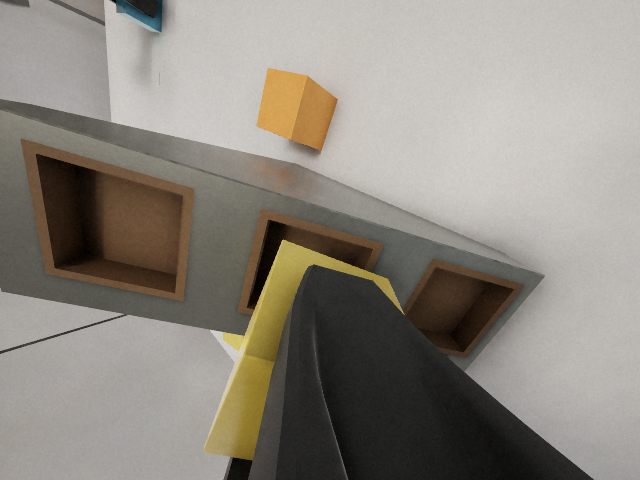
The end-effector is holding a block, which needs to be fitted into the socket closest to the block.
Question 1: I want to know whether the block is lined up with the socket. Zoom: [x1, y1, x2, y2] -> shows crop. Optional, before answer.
[260, 140, 490, 370]
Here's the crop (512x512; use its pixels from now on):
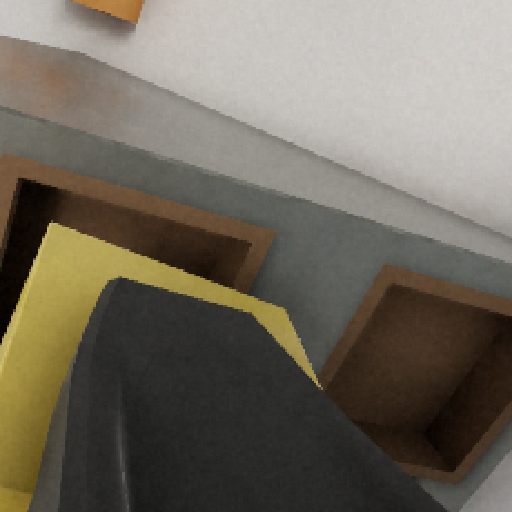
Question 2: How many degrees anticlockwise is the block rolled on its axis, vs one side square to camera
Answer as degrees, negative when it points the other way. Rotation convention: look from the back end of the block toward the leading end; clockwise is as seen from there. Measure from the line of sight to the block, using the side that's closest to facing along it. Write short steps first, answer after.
Across its leading end, its midline runs from [11, 318] to [226, 389]
Square to the camera, that would run from [6, 353] to [239, 358]
So it's rolled about 22° clockwise
Answer: -22
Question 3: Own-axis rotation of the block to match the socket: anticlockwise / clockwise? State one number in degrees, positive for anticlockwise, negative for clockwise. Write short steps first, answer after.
Across its leading end, its midline runs from [11, 318] to [226, 389]
Matched to the socket, that would run from [8, 327] to [230, 382]
So it's rolled about 5° clockwise
Answer: +5
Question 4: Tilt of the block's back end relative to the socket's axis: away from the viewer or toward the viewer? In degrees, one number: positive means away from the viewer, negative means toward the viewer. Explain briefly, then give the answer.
If it were straight, the block would be seen about 39° from end-on
It's seen about 44° from end-on
Its back end leans 44 - 39 = 5° away from the viewer, so its leading end points toward the viewer
Answer: +5
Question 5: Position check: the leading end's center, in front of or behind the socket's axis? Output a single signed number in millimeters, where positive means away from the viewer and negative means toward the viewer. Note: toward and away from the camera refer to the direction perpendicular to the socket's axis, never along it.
+0.5
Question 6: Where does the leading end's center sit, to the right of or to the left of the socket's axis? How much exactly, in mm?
3.1 mm right
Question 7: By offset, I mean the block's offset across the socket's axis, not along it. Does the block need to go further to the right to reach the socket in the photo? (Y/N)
N
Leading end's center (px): [123, 355]
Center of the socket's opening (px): [105, 311]
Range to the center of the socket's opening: 9.4 cm
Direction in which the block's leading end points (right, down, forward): [0.00, -0.46, 0.89]
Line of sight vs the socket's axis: 34 degrees
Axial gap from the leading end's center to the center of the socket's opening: 13.1 mm
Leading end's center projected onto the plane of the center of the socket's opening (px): [121, 312]
